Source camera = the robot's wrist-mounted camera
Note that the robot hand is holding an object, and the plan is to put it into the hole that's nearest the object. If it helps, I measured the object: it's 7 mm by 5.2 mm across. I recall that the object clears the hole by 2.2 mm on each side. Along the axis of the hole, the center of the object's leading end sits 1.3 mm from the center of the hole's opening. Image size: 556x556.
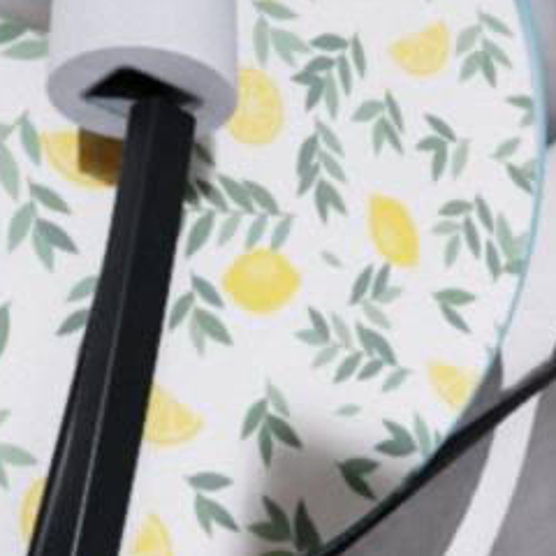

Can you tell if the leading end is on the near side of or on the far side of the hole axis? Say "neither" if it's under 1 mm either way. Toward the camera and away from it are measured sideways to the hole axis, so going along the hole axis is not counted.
neither

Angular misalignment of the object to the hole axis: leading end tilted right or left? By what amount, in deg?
6 degrees right

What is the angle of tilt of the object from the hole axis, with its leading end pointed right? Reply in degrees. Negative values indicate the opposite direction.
6

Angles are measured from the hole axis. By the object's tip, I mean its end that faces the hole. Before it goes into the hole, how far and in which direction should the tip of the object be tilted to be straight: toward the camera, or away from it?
4° away from the camera

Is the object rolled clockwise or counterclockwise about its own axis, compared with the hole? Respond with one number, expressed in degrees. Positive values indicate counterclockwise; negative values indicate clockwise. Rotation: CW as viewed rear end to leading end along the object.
-5

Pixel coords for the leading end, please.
(164, 108)

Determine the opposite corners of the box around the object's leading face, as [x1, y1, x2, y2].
[128, 91, 200, 125]

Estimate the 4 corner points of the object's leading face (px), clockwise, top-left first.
(128, 101), (156, 91), (200, 116), (171, 125)

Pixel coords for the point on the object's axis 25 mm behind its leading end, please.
(133, 294)

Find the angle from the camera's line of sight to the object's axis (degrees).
62

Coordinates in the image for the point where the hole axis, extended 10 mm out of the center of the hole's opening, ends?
(138, 166)

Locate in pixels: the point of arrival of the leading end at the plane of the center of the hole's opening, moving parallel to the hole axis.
(164, 99)
